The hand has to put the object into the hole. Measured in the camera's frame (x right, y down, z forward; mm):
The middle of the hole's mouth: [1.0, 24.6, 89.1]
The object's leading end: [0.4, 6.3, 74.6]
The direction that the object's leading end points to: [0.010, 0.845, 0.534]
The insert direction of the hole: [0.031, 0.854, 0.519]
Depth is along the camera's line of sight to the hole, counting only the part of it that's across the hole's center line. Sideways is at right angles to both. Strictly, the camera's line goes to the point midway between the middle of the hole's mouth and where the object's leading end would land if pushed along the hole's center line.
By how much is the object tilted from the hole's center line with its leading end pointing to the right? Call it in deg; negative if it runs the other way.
-1

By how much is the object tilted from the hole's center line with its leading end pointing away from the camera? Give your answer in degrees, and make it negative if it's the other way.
1

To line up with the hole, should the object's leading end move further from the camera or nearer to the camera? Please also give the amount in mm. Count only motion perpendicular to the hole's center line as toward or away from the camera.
Further, 2.9 mm
